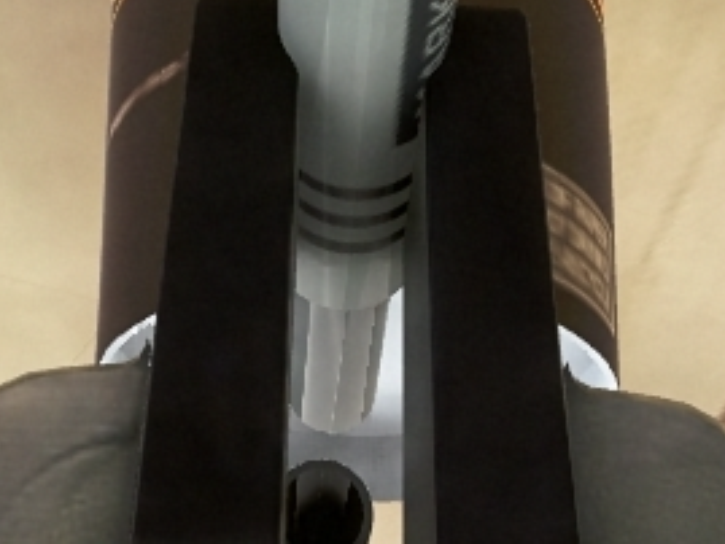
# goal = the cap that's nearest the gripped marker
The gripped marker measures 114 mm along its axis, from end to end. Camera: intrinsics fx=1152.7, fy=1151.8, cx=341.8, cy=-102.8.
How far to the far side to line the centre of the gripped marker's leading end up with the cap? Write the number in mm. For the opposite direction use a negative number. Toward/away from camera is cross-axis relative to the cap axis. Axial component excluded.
+0.3

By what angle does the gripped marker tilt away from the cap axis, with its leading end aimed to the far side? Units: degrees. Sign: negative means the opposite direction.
-2

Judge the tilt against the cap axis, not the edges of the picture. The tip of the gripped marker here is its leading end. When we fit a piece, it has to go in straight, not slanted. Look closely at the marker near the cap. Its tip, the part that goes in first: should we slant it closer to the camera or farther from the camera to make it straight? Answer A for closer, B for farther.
B

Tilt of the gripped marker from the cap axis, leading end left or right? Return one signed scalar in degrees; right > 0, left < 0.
+1

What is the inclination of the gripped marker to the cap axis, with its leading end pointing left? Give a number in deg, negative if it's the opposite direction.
-1

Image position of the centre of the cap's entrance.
(321, 512)

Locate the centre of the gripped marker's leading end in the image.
(331, 388)

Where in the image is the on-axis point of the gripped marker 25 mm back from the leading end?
(343, 253)

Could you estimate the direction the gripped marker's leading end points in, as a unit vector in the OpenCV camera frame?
[-0.05, 0.75, 0.66]

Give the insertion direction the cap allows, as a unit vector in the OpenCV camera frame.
[-0.06, 0.73, 0.68]

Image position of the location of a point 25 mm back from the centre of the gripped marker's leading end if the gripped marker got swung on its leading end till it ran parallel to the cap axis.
(347, 262)

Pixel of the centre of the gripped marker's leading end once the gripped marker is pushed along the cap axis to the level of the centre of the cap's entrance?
(315, 514)
